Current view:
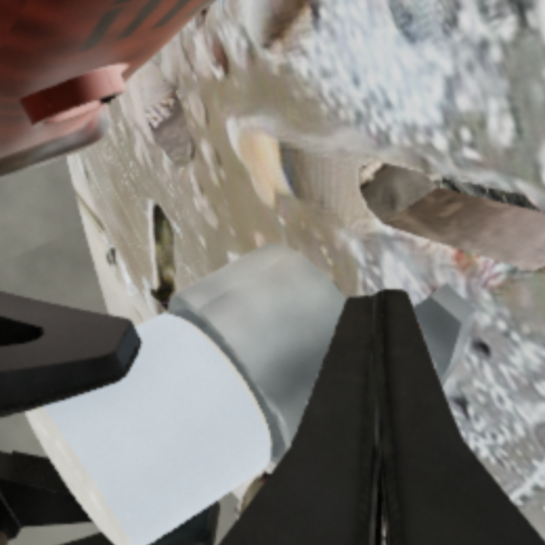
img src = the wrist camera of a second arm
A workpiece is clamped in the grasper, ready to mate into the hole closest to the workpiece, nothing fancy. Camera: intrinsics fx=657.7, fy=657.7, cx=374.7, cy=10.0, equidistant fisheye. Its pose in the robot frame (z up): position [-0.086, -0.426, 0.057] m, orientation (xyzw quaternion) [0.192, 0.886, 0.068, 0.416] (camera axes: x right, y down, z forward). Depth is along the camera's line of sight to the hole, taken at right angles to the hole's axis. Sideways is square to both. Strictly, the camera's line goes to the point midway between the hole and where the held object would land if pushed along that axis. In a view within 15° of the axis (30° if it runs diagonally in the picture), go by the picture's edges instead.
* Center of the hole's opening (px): (226, 384)
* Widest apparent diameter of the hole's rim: 184 px
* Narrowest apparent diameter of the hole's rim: 42 px
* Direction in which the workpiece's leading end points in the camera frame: [0.65, -0.19, 0.73]
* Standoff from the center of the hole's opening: 3 mm
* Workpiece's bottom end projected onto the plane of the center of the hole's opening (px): (225, 382)

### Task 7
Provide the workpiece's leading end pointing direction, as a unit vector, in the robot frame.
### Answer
[0.13, 0.05, -0.99]

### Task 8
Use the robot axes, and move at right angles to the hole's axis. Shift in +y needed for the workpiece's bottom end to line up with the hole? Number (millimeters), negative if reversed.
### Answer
1

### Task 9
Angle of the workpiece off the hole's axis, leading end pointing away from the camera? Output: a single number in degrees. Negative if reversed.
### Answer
7.9

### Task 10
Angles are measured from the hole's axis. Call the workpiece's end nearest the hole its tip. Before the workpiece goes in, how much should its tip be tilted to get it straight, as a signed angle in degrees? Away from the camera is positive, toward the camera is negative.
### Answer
-7.9°
